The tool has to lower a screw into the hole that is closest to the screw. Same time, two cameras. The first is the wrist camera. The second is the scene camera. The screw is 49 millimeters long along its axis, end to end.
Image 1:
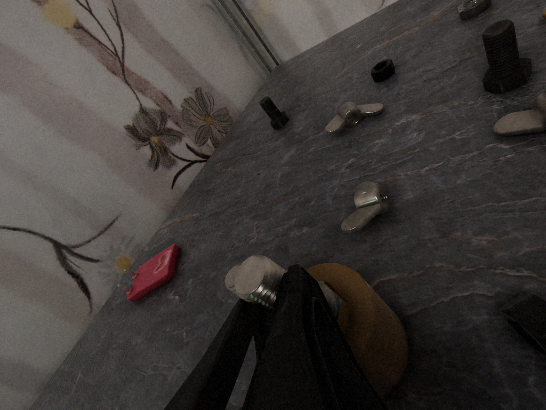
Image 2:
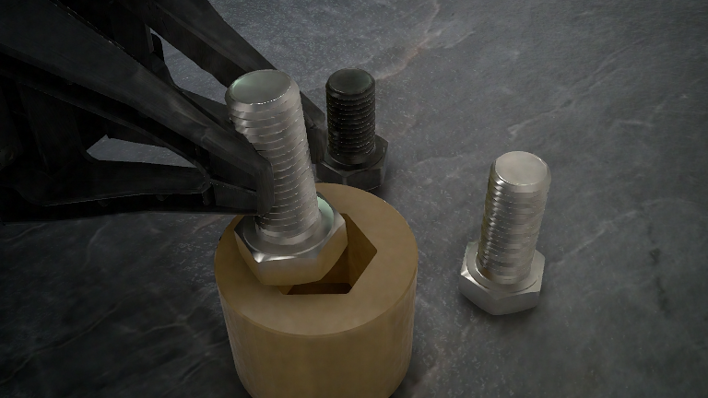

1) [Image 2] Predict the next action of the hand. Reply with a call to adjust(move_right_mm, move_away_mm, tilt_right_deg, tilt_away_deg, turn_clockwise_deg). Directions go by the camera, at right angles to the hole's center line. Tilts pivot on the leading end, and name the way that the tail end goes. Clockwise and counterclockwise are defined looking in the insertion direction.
adjust(5.5, 0.1, 4, -4, 0)
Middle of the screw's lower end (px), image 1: (323, 318)
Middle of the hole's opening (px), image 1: (316, 313)
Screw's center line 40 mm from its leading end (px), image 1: (266, 284)
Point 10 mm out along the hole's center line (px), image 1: (304, 304)
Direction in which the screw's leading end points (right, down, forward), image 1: [0.60, 0.53, 0.60]
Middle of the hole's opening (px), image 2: (316, 251)
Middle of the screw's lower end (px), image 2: (294, 250)
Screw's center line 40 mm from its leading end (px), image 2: (268, 121)
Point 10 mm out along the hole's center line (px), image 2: (314, 225)
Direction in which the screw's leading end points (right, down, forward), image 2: [0.09, 0.75, 0.66]
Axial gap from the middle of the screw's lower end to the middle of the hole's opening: 1.3 mm
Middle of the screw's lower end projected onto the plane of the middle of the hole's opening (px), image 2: (294, 254)
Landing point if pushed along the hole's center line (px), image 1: (324, 320)
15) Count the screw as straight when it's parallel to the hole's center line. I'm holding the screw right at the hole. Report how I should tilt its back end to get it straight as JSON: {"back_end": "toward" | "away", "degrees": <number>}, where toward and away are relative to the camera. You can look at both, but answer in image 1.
{"back_end": "away", "degrees": 4}
